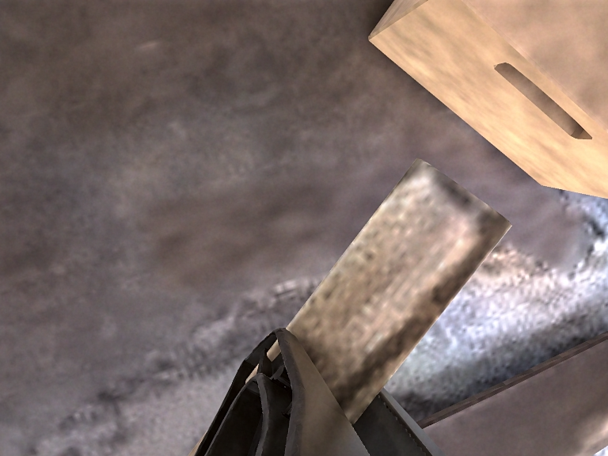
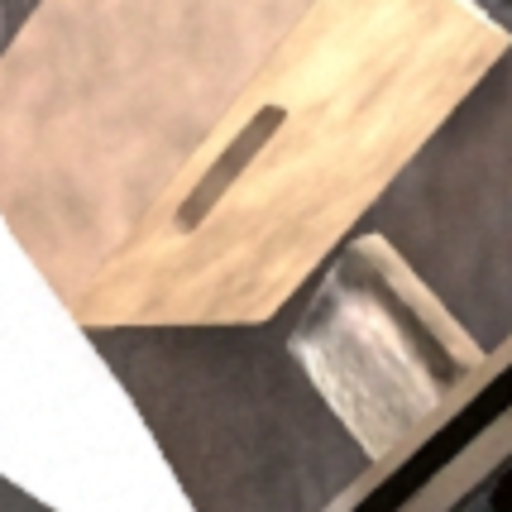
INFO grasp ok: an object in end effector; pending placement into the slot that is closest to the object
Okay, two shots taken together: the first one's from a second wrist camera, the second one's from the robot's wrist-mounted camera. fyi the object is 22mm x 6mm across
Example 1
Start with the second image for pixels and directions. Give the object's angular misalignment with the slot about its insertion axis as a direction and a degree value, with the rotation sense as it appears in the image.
anticlockwise 23 deg
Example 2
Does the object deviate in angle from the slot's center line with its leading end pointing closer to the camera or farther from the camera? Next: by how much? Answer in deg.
1 degree farther
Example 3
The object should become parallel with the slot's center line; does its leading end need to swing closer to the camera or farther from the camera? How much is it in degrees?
1 degree closer
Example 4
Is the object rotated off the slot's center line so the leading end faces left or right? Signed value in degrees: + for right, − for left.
1
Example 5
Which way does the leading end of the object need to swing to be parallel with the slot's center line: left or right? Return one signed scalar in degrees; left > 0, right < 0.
1
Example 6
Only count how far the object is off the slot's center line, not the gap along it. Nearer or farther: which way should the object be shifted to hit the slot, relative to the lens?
Nearer
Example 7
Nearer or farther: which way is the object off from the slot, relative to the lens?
Farther
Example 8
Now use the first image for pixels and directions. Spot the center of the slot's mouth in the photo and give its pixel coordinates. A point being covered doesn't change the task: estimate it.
(543, 102)
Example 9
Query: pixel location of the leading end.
(463, 190)
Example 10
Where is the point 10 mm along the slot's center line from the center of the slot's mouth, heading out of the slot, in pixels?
(509, 146)
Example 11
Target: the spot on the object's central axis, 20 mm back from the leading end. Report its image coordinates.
(400, 271)
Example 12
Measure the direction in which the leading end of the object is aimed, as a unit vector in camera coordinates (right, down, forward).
[0.60, -0.79, -0.07]
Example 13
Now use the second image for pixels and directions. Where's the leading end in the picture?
(329, 293)
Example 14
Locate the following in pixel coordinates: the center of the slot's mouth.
(224, 172)
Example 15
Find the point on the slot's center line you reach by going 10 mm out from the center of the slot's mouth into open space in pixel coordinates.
(269, 224)
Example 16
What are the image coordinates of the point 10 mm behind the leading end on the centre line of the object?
(377, 351)
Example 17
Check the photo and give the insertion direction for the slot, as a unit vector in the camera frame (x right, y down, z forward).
[-0.64, -0.70, 0.31]
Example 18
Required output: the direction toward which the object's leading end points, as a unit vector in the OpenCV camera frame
[-0.62, -0.71, 0.32]
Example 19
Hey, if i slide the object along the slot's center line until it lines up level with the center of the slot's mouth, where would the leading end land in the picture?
(230, 179)
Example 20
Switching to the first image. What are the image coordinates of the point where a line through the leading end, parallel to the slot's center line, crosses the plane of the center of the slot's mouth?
(532, 100)
